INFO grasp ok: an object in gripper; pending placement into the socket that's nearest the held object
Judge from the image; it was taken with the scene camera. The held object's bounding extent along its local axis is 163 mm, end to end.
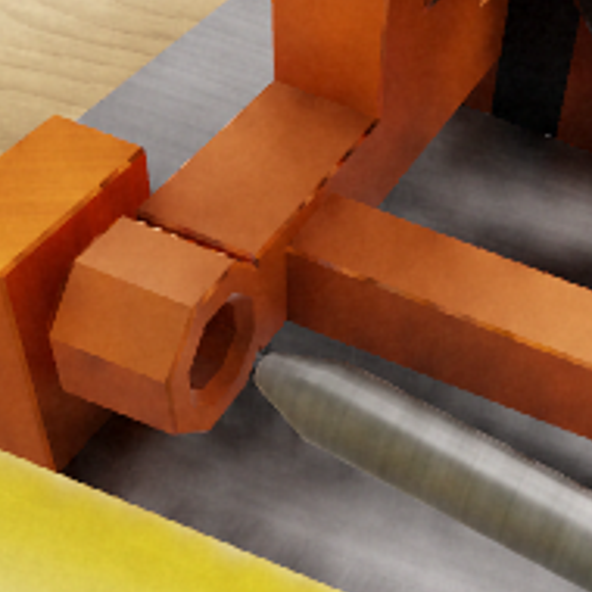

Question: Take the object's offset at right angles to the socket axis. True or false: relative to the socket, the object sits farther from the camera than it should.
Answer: False
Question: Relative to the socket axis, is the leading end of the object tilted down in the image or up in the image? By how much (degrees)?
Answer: 6.2° up
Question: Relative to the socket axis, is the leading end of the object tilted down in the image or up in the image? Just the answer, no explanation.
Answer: up
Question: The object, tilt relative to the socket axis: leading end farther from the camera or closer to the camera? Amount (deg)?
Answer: 0.1° farther
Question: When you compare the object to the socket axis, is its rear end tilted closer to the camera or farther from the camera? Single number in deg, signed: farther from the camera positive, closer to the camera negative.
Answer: -0.1
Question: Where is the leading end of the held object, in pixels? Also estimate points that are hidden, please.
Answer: [262, 367]
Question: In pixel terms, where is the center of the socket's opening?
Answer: [221, 350]
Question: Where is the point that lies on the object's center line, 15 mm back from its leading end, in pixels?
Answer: [456, 469]
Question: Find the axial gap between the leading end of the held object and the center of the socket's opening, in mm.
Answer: 4.9
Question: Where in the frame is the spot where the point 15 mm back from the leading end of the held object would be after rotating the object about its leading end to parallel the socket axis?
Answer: [466, 447]
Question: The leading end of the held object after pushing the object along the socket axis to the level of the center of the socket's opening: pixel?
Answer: [197, 341]
